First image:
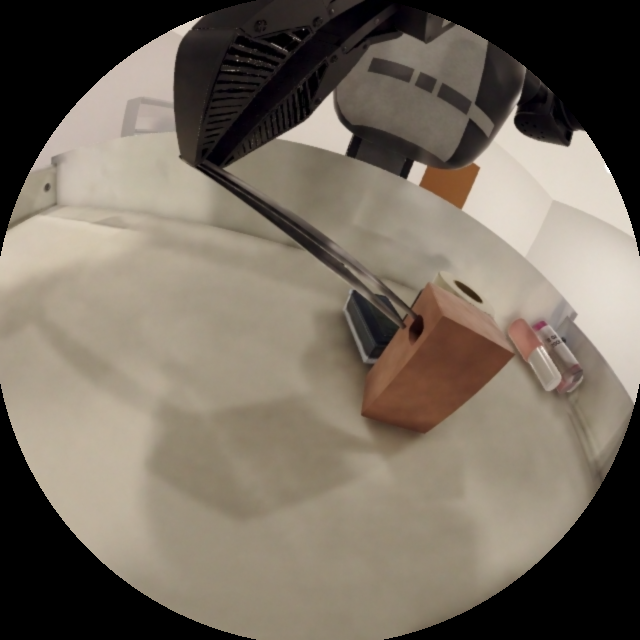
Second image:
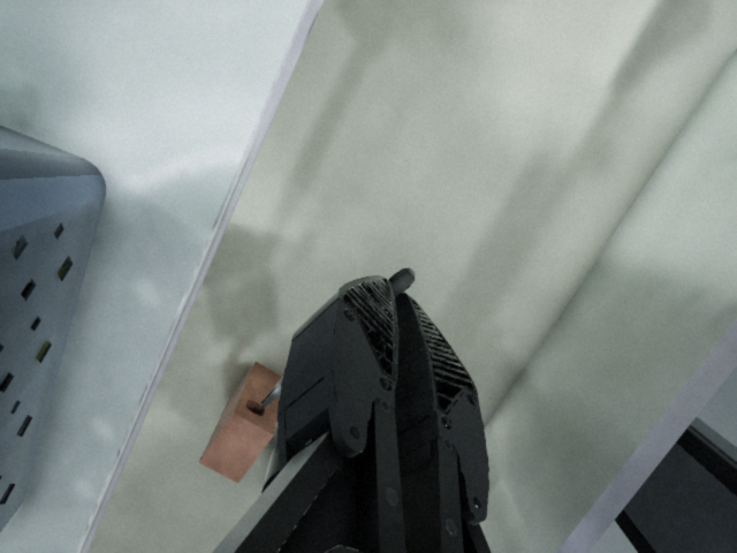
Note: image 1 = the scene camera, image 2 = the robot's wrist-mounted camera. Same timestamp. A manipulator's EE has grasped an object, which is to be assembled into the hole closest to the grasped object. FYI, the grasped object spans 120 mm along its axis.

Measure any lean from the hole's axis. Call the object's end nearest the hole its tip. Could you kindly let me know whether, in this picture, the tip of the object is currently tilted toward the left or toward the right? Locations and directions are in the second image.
The tip is tilted toward the left.

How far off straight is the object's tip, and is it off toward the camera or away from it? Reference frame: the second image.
14.9°, away from the camera

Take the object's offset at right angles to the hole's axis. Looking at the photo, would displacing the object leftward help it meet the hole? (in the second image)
Yes

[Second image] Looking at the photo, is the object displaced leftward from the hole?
No

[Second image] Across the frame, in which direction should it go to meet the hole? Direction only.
left
